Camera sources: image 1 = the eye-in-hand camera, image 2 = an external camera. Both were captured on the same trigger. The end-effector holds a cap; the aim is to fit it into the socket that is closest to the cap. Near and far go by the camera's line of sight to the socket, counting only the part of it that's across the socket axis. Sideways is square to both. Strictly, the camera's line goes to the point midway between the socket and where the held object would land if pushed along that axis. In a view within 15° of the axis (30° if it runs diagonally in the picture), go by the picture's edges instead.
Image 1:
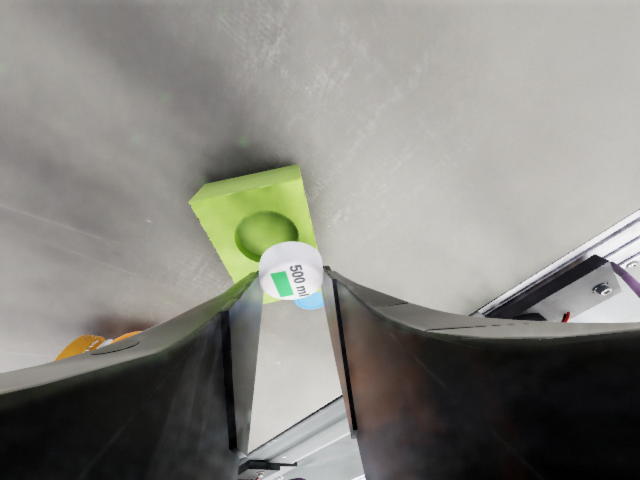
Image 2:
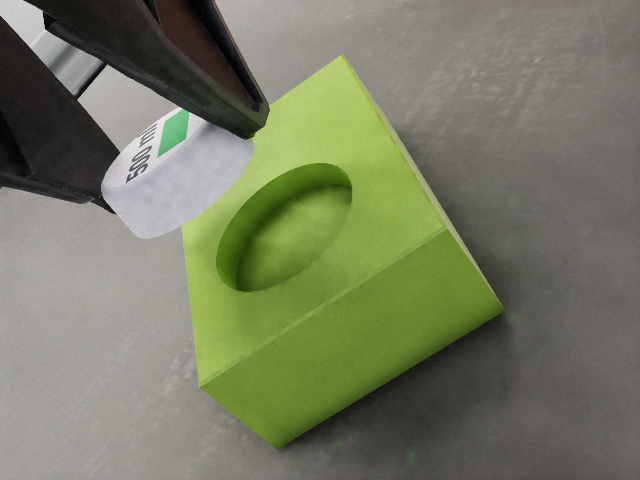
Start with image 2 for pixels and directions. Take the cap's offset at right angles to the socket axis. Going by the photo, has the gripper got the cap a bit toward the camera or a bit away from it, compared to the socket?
A bit away from the camera, 11.6 mm.

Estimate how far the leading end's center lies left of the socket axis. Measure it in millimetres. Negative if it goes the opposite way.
+8.3

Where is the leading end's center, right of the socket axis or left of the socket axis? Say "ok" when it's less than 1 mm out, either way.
Left

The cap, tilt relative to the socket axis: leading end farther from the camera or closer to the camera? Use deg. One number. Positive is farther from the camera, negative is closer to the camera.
-8

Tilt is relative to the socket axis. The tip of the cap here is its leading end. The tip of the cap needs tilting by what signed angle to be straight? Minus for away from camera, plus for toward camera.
-8°

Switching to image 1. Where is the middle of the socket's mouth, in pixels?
[267, 239]

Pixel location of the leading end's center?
[291, 264]

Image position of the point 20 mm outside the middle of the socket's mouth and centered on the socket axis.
[264, 261]

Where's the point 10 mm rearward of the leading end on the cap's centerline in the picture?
[292, 279]

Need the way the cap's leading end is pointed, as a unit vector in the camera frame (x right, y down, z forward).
[-0.13, -0.66, 0.74]

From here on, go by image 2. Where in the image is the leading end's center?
[193, 185]

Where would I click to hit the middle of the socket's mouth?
[281, 224]

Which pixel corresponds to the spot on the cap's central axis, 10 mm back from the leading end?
[163, 150]

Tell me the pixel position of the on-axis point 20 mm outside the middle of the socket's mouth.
[226, 162]

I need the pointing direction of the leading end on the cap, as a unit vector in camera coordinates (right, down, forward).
[0.54, 0.70, 0.47]

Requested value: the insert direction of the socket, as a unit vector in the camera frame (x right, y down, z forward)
[0.53, 0.61, 0.58]

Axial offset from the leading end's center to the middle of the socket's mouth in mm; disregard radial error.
15.5 mm

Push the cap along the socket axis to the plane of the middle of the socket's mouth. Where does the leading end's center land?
[235, 229]

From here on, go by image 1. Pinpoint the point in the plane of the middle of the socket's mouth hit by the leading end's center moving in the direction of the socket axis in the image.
[290, 247]

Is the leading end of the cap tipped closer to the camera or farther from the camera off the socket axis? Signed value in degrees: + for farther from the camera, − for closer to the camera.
-8
